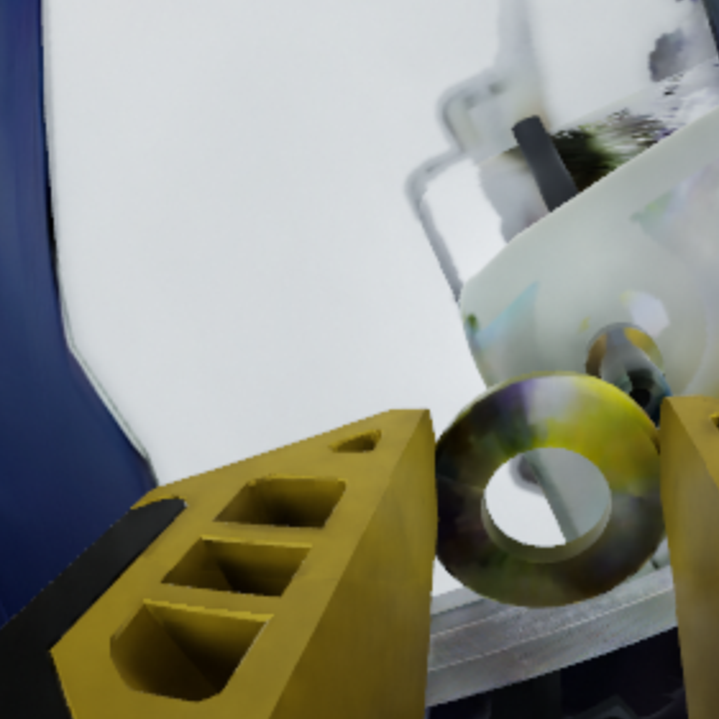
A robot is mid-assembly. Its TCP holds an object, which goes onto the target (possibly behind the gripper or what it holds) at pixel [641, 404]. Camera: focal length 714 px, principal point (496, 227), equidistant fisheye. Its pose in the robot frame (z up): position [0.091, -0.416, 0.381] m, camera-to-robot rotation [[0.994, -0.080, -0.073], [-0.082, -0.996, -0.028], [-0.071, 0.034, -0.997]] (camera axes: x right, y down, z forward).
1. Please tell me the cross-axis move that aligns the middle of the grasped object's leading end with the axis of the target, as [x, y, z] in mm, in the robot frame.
[16.1, 7.5, 0.0]
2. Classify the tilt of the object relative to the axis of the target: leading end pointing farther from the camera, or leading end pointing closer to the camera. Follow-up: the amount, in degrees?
Closer, 2 degrees
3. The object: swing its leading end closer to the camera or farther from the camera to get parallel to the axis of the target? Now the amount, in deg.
Farther, 2 degrees
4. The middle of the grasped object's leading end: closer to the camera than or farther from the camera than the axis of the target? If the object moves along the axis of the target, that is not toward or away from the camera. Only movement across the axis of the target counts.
Farther
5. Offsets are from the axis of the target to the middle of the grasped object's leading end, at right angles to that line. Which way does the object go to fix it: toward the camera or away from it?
Toward the camera, 5.4 mm.
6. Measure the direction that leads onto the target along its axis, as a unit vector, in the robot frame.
[0.00, 0.00, -1.00]
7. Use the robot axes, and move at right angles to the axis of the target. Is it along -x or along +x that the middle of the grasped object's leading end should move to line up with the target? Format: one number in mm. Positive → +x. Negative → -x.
16.1
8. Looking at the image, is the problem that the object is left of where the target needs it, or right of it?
It's left of it.
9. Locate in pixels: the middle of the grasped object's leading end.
(544, 490)
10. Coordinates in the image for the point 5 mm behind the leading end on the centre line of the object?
(544, 505)
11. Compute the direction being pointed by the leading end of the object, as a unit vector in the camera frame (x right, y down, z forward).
[0.06, -0.07, 1.00]
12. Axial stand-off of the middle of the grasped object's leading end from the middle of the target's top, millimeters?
15.1 mm
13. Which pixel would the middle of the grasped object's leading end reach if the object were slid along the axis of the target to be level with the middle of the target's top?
(545, 455)
